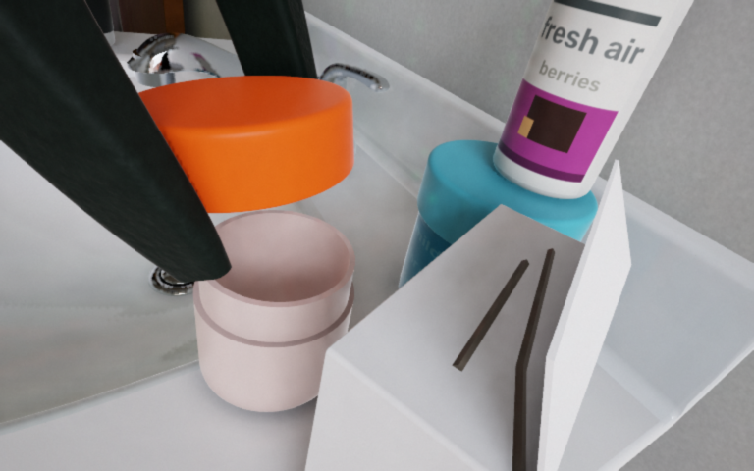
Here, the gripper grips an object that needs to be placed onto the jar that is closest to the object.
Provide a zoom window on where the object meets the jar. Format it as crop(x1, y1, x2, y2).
crop(10, 20, 400, 410)
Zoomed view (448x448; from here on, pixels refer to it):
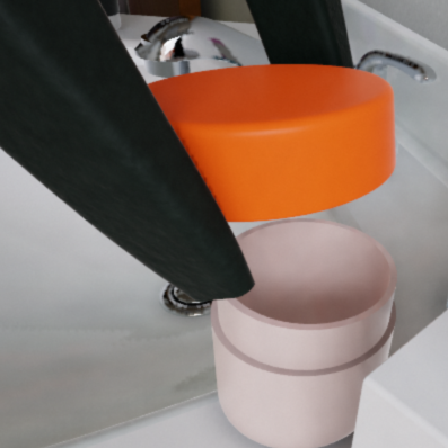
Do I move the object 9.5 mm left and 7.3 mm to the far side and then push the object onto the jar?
Not yet. That move goes the wrong way. Swing the object's rear end 10° right and 6° to the near side, pivoting on its bottom. Move the object 9.5 mm right and 7.3 mm to the far side. Then guide it straight on.
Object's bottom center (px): (275, 166)
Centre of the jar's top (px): (310, 266)
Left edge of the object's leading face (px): (146, 175)
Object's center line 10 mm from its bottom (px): (268, 123)
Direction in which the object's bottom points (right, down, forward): [0.00, 0.85, 0.52]
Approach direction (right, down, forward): [-0.18, 0.80, 0.56]
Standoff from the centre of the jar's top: 34.8 mm
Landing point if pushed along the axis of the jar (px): (274, 282)
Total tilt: 11°
